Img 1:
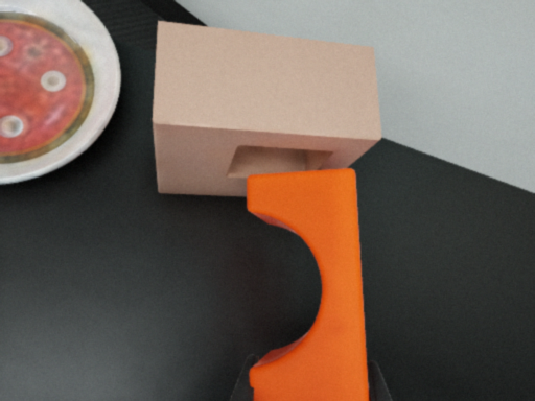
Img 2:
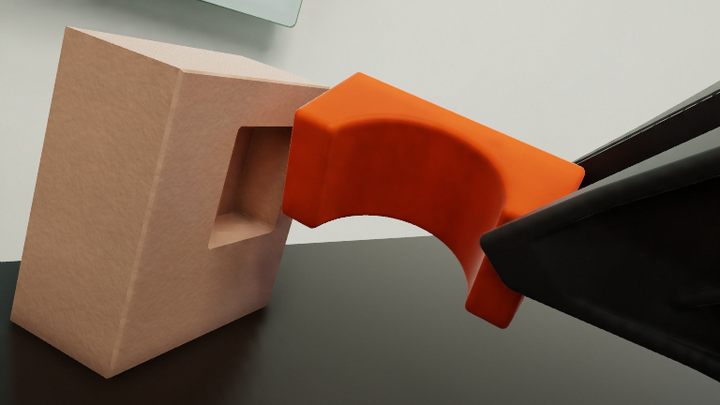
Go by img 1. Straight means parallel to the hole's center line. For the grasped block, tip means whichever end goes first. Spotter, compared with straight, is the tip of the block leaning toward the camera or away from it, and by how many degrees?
Toward the camera, 5°
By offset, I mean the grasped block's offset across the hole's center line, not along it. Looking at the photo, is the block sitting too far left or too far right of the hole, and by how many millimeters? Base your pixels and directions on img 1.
Too far right, 9 mm
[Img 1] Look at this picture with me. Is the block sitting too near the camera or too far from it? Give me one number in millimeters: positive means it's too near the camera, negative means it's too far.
+13 mm
